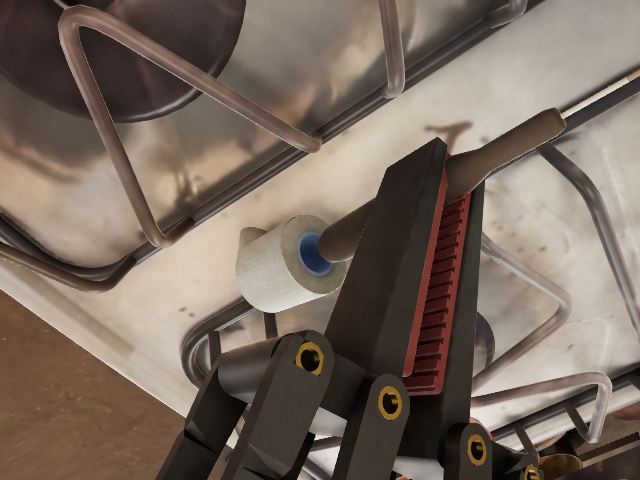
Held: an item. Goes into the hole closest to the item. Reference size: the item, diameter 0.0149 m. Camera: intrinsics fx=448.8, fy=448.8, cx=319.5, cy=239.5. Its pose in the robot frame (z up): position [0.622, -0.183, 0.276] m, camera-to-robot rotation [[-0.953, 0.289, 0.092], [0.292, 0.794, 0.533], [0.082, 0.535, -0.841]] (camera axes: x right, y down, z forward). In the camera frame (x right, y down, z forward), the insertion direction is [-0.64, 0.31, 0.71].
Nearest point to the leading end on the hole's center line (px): x=331, y=246
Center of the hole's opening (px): x=315, y=253
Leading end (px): x=327, y=248
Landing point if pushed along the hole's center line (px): x=312, y=256
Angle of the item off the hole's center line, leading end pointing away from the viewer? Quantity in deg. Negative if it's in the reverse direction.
0.9
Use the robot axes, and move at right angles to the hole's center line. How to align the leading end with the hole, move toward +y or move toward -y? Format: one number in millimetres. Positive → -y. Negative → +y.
-0.6
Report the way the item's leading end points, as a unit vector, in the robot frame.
[0.74, 0.49, -0.46]
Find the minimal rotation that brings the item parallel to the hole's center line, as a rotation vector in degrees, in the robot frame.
[-2, 0, -3]
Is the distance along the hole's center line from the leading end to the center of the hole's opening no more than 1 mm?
No
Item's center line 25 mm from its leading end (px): x=370, y=224
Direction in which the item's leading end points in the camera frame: [-0.60, 0.36, 0.71]
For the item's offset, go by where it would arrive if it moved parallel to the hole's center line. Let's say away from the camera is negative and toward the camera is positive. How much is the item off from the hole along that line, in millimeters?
+2.5 mm
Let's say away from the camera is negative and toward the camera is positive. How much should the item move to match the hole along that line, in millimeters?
-2.5 mm
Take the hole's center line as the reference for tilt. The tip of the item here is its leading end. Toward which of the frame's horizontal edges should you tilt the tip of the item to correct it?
Toward the top edge
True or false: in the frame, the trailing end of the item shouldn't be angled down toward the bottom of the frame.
False
